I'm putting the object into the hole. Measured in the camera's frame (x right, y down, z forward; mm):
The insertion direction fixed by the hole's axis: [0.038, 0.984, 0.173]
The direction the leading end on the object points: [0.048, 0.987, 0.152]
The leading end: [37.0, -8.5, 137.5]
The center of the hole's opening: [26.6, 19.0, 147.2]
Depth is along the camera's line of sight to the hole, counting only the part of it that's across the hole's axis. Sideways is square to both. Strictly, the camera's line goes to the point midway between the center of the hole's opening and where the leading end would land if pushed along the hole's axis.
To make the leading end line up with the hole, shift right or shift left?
Left

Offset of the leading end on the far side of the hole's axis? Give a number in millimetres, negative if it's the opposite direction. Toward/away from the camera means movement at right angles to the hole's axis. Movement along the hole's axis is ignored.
-2.2

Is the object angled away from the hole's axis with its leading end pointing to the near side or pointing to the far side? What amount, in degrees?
Near side, 1 deg

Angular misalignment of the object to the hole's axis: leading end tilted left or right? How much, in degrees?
Right, 1 deg
